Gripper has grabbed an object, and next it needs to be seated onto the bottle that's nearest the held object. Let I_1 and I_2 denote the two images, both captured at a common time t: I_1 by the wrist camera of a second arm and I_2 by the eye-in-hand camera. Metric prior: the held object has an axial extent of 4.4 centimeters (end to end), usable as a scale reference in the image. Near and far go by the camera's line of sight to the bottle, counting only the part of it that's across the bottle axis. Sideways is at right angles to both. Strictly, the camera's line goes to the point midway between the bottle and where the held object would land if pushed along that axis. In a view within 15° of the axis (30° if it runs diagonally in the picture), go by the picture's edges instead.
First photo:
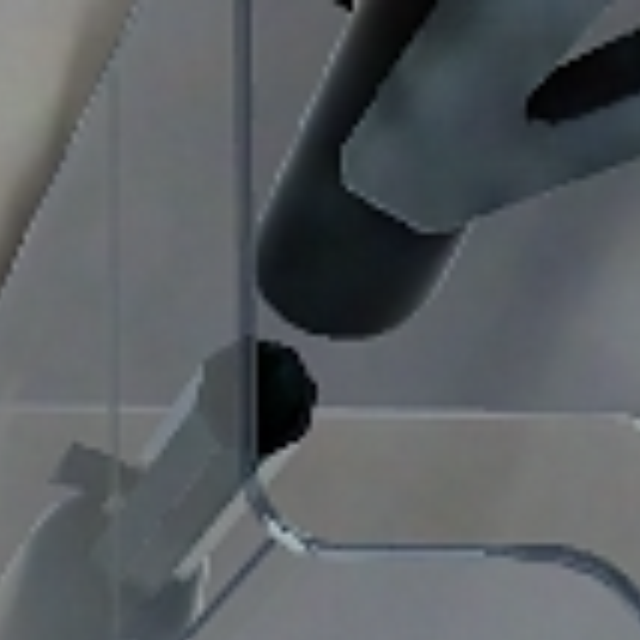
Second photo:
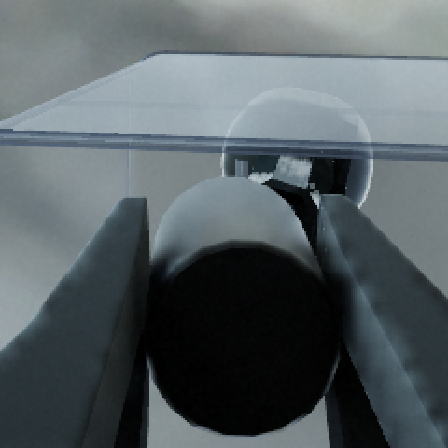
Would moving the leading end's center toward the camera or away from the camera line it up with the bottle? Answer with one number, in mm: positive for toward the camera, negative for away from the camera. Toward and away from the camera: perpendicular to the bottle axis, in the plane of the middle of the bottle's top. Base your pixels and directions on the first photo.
-5.9
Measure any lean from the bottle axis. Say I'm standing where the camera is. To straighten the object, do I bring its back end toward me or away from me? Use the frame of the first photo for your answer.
Toward
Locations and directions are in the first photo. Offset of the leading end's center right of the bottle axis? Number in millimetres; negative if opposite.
-1.3
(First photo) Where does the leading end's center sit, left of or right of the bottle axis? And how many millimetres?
left, 1.3 mm
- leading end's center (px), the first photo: (345, 258)
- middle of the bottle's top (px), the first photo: (256, 396)
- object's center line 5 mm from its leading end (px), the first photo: (364, 221)
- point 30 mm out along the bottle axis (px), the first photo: (377, 237)
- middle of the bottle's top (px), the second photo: (277, 225)
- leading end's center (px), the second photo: (229, 251)
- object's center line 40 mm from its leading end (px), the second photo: (241, 329)
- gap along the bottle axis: 32.2 mm
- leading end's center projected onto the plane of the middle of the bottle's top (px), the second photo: (254, 197)
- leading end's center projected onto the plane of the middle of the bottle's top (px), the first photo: (220, 427)
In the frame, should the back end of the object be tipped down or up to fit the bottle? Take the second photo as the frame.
down
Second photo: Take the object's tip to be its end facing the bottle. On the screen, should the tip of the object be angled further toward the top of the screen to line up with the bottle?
Yes
